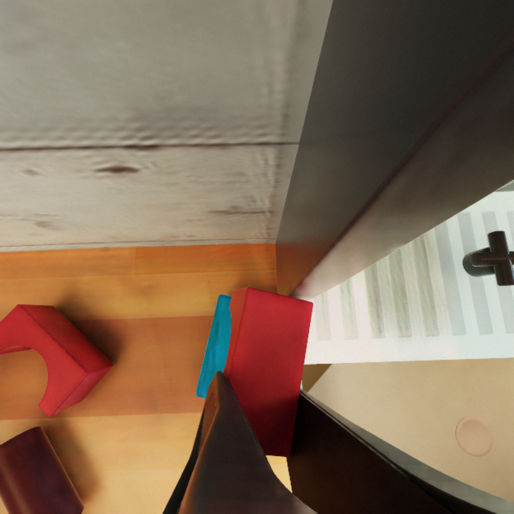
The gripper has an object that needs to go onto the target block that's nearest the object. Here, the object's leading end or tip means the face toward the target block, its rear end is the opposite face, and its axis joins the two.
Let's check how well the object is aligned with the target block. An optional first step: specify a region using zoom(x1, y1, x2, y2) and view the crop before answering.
zoom(180, 270, 380, 470)
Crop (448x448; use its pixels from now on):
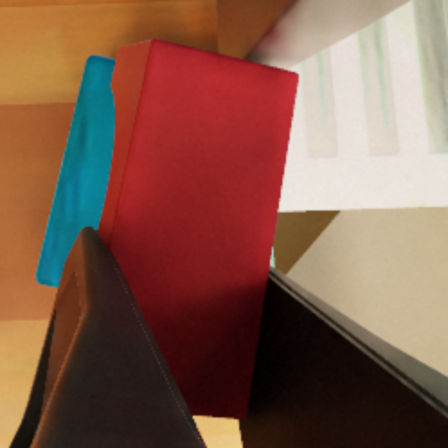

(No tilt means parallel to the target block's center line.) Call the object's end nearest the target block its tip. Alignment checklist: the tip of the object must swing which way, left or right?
right

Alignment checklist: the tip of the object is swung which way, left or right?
left

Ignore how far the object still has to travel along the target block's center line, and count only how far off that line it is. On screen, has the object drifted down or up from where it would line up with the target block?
Down

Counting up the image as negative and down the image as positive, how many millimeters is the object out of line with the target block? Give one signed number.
+1.6 mm

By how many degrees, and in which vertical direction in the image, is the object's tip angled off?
2° up
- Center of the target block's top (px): (118, 177)
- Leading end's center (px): (154, 197)
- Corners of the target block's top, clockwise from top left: (86, 54), (198, 77), (152, 311), (32, 284)
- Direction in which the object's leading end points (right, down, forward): [-0.30, 0.16, 0.94]
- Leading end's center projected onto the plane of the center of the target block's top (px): (156, 184)
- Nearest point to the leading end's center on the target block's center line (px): (109, 189)
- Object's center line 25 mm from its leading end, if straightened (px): (150, 218)
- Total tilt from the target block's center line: 17°
